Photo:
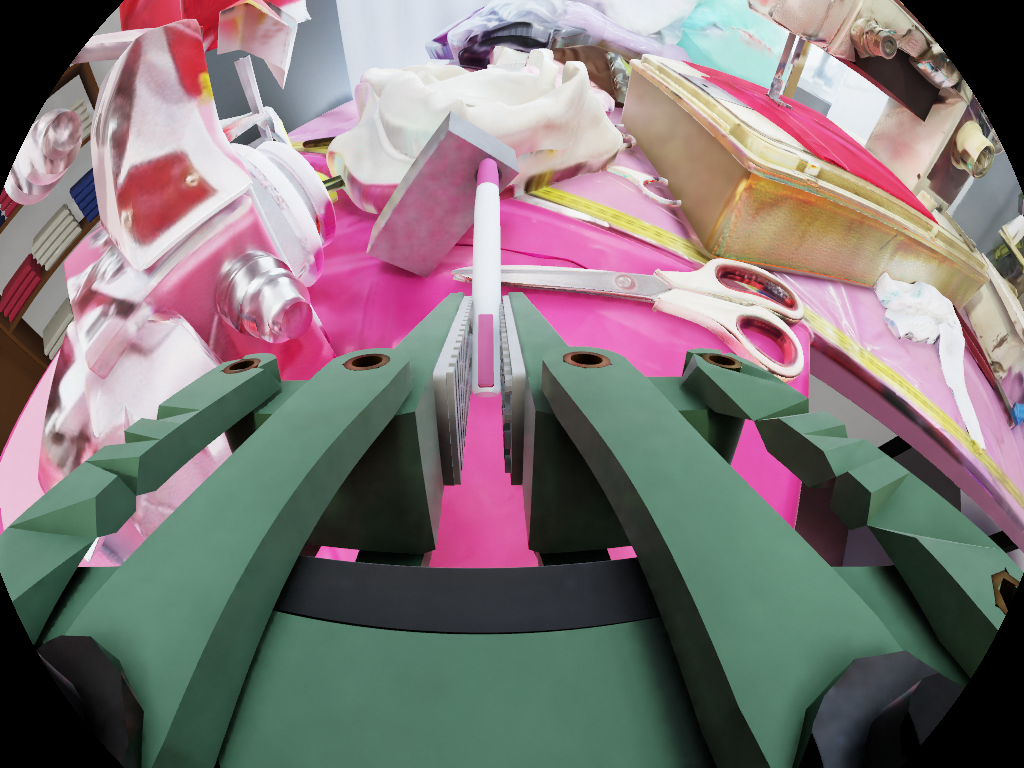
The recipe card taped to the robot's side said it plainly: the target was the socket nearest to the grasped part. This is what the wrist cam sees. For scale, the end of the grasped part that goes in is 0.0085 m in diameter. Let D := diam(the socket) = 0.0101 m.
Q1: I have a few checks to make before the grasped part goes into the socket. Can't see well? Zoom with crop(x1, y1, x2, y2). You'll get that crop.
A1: crop(410, 100, 530, 220)
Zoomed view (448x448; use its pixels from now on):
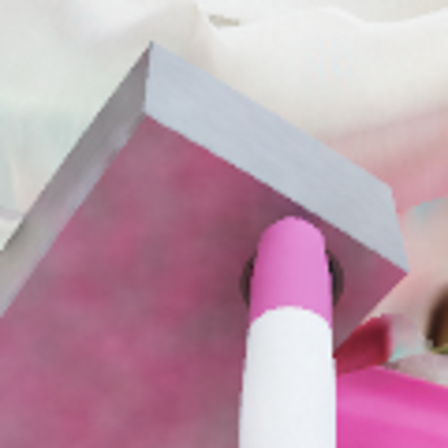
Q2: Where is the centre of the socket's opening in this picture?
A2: [292, 283]
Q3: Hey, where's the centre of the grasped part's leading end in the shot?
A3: [291, 231]
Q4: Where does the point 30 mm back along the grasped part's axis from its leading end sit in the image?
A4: [288, 429]
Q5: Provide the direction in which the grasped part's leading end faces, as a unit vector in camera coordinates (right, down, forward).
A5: [-0.02, -0.96, 0.26]
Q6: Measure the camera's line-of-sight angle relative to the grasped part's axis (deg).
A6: 40.8°
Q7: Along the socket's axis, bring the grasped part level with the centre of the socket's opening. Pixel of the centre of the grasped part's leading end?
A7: [291, 228]
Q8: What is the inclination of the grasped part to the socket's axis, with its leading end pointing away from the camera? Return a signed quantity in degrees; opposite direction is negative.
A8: -13.6
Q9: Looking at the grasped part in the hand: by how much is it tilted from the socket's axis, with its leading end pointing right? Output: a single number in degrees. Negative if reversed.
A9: +4.4
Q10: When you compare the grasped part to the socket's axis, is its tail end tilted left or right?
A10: Left
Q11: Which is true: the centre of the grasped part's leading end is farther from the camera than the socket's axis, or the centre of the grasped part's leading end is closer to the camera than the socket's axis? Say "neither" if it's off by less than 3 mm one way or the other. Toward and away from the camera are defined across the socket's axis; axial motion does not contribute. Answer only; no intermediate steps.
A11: Closer
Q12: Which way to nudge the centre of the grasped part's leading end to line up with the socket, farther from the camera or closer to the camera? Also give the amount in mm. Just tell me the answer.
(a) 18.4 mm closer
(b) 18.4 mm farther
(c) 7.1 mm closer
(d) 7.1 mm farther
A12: d
